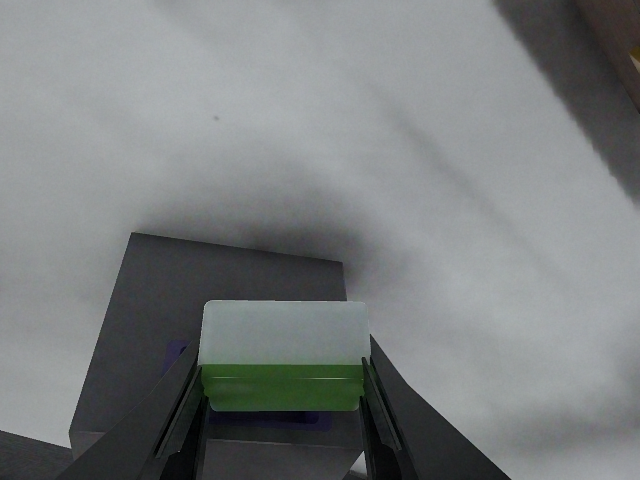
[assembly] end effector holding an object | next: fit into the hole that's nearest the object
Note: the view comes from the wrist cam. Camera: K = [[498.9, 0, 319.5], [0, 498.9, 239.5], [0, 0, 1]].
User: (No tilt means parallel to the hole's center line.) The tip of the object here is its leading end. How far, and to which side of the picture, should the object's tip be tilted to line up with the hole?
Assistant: 7.5° to the left
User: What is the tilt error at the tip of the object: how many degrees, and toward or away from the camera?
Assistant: 16.1° away from the camera
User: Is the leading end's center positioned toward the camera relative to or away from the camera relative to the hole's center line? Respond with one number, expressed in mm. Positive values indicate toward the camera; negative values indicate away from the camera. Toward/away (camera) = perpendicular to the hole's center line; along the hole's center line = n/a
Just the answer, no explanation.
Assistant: -3
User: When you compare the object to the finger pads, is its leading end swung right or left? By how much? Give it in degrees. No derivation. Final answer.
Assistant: 1.2 deg left
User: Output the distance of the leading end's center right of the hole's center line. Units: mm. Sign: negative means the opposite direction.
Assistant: 12
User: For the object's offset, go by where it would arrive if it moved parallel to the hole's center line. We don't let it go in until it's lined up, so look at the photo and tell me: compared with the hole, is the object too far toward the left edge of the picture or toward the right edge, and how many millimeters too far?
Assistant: Toward the right edge, 12 mm
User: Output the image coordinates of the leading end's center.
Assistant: [286, 375]
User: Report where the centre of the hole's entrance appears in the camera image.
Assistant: [248, 384]
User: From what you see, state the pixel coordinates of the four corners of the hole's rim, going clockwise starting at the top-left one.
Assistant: [180, 345], [315, 358], [319, 424], [168, 414]
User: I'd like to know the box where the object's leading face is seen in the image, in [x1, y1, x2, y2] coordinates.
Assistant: [211, 341, 358, 412]
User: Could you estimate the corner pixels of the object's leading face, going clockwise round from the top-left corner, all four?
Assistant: [218, 341], [354, 342], [358, 411], [211, 412]
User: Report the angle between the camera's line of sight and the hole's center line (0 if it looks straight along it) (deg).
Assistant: 30.3
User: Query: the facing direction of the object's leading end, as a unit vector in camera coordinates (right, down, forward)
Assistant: [-0.06, 0.54, 0.84]
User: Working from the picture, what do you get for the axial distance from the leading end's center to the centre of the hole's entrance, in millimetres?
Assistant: 9
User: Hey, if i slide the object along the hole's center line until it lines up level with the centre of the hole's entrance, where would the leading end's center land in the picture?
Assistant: [281, 387]
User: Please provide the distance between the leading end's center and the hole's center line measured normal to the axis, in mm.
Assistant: 13
